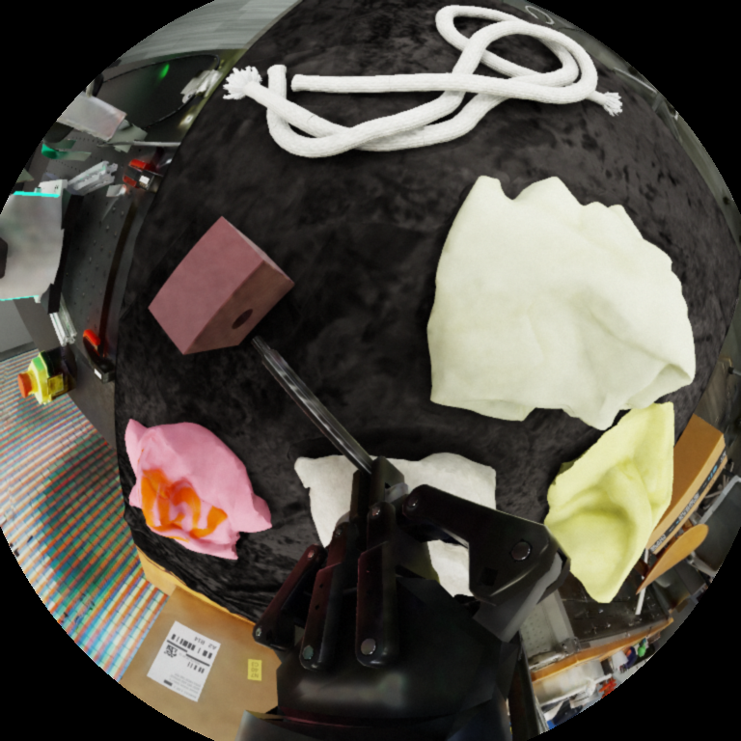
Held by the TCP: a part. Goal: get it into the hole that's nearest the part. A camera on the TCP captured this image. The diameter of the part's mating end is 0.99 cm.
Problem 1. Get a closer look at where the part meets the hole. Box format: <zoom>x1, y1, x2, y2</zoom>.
<zoom>200, 290, 310, 400</zoom>
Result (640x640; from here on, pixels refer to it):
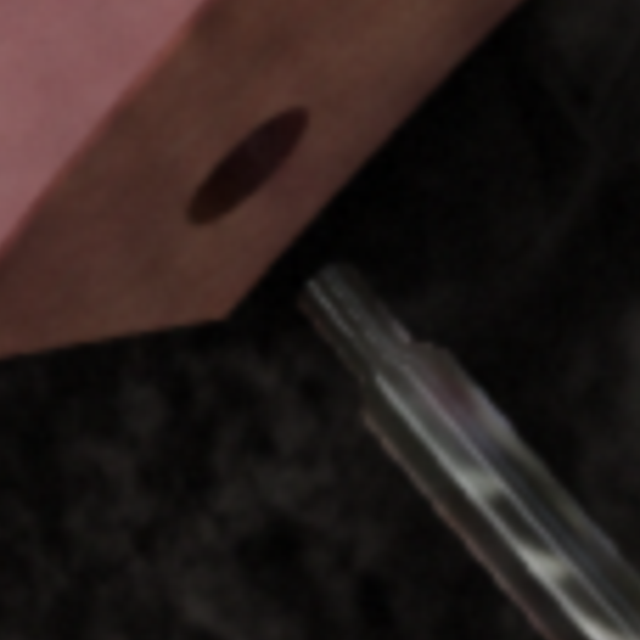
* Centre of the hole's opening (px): (248, 167)
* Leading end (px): (323, 282)
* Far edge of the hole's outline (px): (263, 184)
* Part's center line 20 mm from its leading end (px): (452, 441)
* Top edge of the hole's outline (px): (308, 110)
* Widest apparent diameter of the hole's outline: 166 px
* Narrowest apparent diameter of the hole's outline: 48 px
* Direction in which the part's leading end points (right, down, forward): [-0.66, -0.75, -0.03]
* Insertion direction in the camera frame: [-0.69, -0.71, -0.15]
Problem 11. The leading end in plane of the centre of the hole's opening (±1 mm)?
No
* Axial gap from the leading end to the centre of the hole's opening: 13.1 mm
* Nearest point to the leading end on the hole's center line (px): (337, 264)
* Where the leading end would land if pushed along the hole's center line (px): (235, 186)
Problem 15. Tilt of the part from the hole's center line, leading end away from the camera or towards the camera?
Away
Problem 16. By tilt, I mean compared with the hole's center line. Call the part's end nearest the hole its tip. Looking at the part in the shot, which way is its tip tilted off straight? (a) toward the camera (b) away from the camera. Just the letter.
b
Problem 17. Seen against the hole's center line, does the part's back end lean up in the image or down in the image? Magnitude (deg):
4° down
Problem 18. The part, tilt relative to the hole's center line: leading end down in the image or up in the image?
Up
